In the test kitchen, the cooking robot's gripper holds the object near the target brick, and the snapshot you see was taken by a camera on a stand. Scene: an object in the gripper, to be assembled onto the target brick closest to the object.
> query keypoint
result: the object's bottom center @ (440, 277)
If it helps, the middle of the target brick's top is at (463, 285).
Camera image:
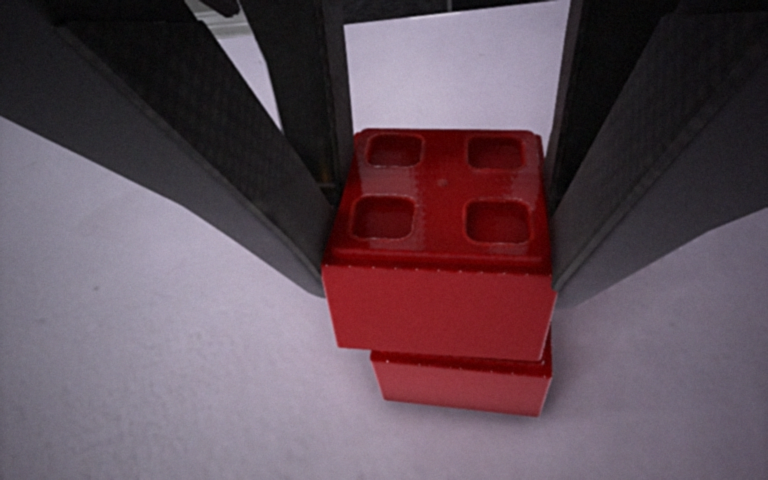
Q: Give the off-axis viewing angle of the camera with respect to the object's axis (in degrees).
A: 41.1
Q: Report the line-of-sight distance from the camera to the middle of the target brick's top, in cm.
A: 10.0 cm
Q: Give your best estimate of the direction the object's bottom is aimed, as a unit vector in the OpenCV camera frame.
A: [0.06, 0.71, 0.70]
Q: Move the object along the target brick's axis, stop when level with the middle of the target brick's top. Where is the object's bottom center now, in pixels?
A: (442, 298)
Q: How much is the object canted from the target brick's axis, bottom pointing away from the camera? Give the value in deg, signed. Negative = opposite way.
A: -8.0
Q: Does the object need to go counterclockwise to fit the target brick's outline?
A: No
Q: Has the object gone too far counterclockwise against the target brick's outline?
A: Yes
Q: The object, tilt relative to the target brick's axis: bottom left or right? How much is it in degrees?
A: 2.9° left
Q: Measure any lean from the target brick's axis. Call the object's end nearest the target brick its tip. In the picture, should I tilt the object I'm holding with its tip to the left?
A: No
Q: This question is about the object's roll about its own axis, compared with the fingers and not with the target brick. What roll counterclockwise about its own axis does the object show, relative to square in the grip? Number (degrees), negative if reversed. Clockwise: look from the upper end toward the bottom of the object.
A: 2.3
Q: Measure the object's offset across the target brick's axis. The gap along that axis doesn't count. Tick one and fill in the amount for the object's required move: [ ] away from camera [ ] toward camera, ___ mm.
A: Away from camera, 2 mm
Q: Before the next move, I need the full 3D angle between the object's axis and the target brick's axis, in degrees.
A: 8.5
